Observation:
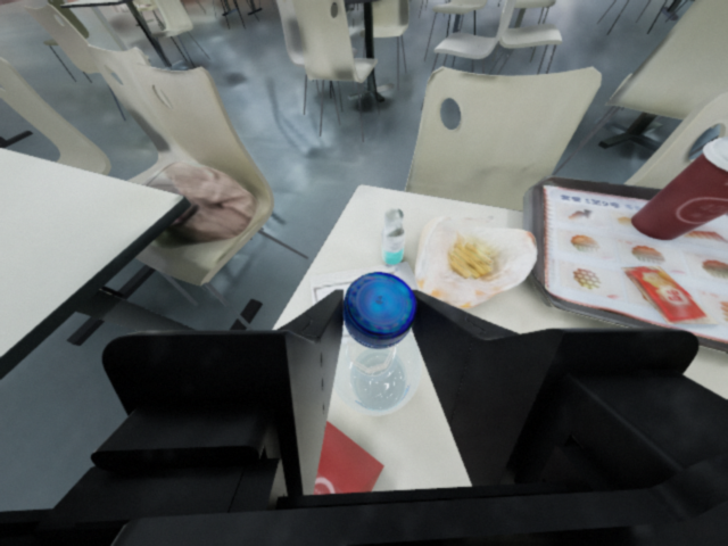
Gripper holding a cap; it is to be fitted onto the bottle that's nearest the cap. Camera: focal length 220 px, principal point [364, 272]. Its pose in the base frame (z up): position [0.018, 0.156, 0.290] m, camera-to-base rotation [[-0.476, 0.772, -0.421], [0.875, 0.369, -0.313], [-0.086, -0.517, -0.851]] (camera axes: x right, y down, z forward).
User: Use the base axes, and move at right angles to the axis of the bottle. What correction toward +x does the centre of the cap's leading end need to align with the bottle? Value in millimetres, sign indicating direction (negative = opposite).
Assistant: +9
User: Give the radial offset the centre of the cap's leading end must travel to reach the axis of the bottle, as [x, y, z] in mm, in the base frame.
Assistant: [9.0, -0.5, 0.0]
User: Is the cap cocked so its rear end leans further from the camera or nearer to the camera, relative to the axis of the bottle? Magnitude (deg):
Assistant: 1° further
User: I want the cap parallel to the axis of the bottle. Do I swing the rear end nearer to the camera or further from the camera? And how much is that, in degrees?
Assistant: 1° nearer
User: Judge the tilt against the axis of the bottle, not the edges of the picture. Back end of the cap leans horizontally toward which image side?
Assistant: Right
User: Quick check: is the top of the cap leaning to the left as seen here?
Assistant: No.
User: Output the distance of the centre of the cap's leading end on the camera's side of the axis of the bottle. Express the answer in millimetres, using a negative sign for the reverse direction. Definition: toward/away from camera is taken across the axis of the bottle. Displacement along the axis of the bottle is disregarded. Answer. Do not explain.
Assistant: -7
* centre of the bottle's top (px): [370, 344]
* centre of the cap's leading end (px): [377, 315]
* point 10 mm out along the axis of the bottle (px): [369, 340]
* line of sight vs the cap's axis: 24°
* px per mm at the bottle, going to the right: 1.8
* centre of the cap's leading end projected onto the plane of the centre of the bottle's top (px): [378, 330]
